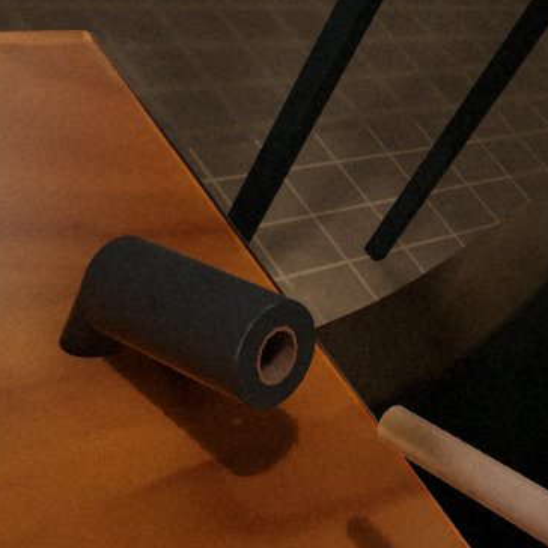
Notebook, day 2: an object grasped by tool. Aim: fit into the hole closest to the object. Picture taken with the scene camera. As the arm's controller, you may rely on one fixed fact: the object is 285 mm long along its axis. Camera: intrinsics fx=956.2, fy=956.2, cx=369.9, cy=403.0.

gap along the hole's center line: 30.9 mm
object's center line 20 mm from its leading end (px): (459, 463)
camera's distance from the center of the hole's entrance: 21.6 cm

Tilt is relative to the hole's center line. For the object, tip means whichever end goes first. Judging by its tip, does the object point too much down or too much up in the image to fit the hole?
up

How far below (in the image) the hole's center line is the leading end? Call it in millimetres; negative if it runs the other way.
3.1

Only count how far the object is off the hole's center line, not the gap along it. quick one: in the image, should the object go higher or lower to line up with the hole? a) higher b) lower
a
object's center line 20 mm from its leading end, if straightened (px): (468, 460)
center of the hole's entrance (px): (277, 356)
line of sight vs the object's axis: 53 degrees

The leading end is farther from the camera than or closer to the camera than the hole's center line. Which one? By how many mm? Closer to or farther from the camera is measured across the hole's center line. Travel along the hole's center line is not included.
5.2 mm farther
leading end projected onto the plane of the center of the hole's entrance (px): (284, 374)

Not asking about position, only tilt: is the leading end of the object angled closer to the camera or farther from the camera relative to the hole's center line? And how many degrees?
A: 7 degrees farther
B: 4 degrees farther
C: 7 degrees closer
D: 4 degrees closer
A

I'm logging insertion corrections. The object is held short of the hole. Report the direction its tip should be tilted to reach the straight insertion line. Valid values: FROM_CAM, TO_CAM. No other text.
TO_CAM
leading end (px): (390, 423)
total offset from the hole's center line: 6.0 mm
